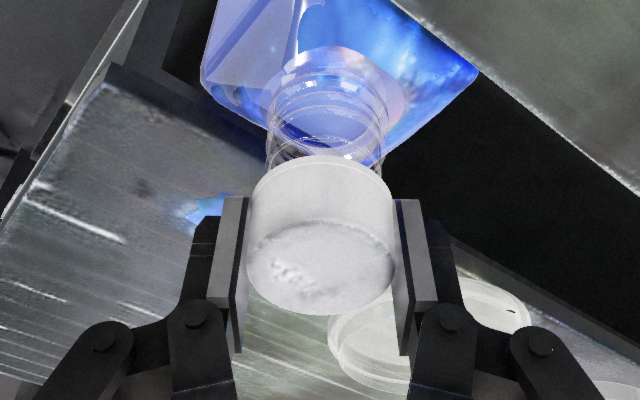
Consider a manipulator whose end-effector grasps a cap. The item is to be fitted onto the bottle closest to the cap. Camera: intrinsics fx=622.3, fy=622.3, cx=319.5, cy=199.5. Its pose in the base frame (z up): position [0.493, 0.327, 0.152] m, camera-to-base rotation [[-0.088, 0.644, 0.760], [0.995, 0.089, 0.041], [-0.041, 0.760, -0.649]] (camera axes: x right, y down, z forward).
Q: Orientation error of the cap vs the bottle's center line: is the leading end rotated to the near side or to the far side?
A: far side
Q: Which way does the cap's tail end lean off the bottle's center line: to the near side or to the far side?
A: near side
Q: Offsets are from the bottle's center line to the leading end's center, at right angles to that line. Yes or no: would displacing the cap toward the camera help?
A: Yes
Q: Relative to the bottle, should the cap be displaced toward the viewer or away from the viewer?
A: Toward the viewer
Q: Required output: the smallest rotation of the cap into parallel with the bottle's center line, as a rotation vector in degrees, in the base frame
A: [1, 6, 0]
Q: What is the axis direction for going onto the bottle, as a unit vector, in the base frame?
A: [0.00, 0.00, -1.00]
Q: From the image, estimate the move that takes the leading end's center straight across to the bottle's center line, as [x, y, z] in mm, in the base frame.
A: [-3.8, -0.4, 0.0]
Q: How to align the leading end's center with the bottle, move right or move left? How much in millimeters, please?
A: 0 mm
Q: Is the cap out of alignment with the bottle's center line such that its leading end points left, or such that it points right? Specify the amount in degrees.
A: left, 1°
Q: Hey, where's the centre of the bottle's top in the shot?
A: (322, 177)
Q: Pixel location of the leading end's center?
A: (321, 209)
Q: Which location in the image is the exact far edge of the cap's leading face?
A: (319, 256)
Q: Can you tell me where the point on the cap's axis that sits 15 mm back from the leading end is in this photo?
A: (320, 248)
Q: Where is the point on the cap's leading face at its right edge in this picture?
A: (392, 212)
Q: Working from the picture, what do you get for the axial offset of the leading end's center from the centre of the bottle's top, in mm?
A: 9 mm
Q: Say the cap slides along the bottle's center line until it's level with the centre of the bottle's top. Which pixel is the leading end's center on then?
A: (322, 186)
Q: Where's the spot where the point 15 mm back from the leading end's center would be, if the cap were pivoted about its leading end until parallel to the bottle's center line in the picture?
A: (319, 252)
